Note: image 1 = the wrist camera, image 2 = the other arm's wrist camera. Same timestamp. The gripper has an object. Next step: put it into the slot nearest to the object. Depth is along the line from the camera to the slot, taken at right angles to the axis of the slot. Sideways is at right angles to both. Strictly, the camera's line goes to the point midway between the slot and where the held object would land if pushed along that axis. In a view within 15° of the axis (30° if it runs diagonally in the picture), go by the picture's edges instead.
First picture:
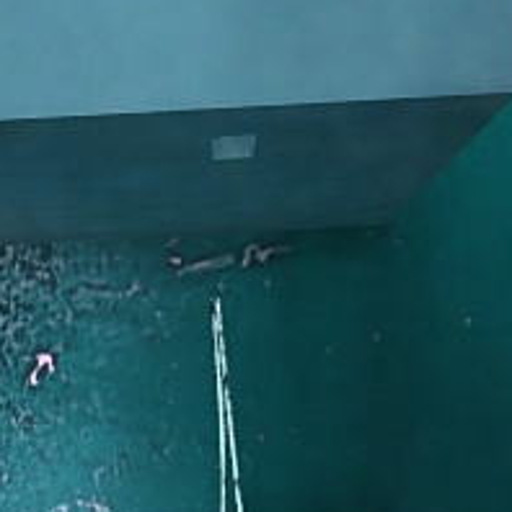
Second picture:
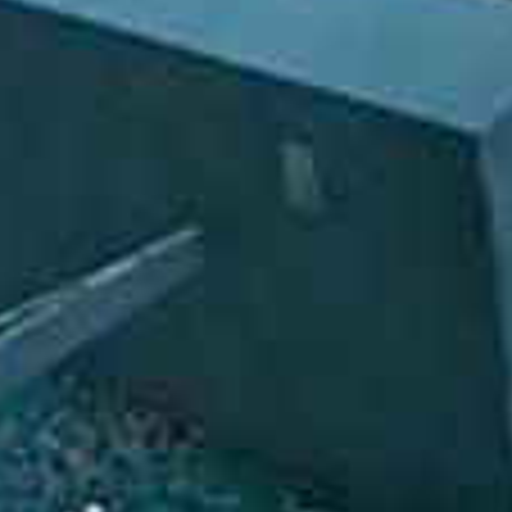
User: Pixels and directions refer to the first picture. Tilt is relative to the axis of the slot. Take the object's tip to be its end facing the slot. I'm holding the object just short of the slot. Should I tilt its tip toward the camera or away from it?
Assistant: Toward the camera.
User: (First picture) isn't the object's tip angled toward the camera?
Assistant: no
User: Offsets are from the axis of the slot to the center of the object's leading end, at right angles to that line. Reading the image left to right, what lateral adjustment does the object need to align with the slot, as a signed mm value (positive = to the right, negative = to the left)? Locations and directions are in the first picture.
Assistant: +3.4 mm
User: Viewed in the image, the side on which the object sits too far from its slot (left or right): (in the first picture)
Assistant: Left
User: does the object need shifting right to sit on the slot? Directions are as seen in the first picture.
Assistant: yes
